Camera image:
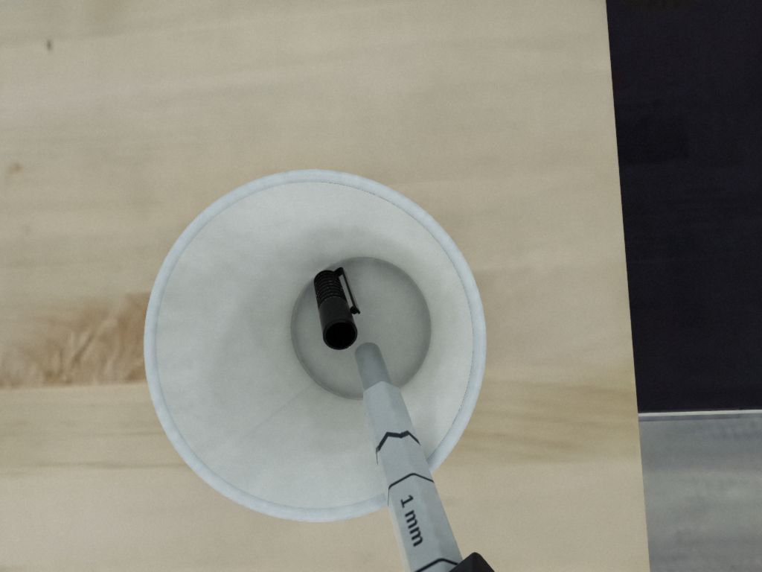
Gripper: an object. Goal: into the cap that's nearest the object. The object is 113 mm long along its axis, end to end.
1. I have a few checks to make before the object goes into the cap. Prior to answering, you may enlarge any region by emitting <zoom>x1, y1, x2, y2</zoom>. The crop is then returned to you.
<zoom>290, 310, 420, 440</zoom>
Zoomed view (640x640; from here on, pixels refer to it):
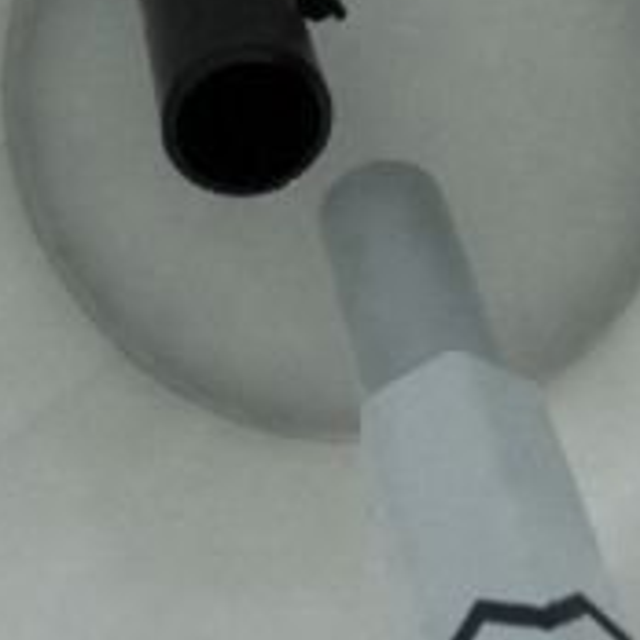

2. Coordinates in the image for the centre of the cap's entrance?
[248, 124]

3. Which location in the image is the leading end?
[383, 219]

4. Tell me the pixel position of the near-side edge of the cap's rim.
[230, 63]

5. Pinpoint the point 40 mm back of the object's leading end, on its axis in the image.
[494, 574]

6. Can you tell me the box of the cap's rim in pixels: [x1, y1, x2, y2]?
[175, 60, 320, 187]

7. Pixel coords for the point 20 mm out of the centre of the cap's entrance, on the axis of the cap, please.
[288, 279]

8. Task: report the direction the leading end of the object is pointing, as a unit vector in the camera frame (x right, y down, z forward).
[-0.17, -0.35, 0.92]

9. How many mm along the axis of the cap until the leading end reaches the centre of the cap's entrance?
13 mm

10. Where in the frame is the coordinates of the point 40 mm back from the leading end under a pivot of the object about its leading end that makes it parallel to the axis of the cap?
[513, 615]

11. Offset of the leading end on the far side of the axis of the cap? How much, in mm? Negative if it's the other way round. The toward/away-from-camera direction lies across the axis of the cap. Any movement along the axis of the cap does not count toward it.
+2

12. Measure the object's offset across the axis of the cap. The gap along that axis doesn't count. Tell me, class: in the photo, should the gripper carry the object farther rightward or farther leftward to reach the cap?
It should carry it farther leftward.

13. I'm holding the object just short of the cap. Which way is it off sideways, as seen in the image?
Right.

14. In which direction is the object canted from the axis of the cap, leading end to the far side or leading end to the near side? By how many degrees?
Far side, 4.3°

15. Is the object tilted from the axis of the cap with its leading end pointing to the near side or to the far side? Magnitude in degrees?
Far side, 4.3°

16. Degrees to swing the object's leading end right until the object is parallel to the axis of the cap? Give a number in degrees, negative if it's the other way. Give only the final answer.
-0.6
